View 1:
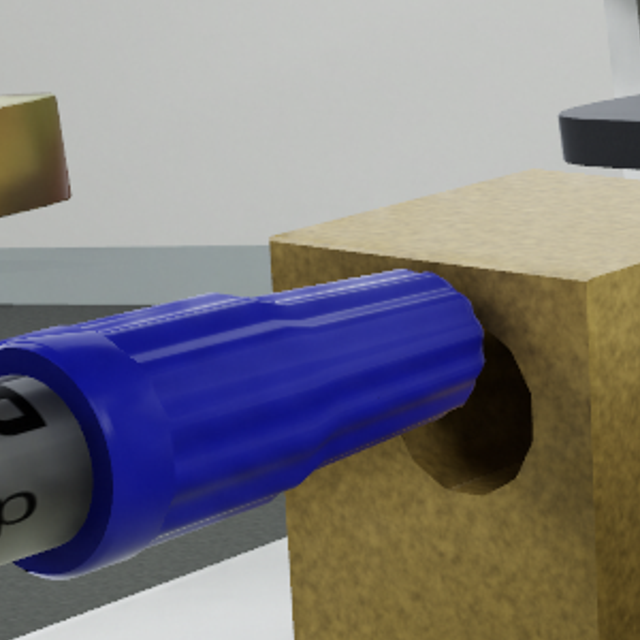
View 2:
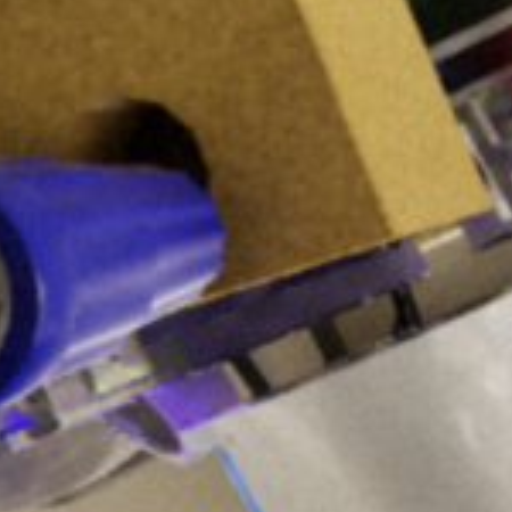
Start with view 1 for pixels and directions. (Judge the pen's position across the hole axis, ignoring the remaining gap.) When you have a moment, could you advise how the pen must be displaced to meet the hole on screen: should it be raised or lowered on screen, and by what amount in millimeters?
Lowered, 6.5 mm
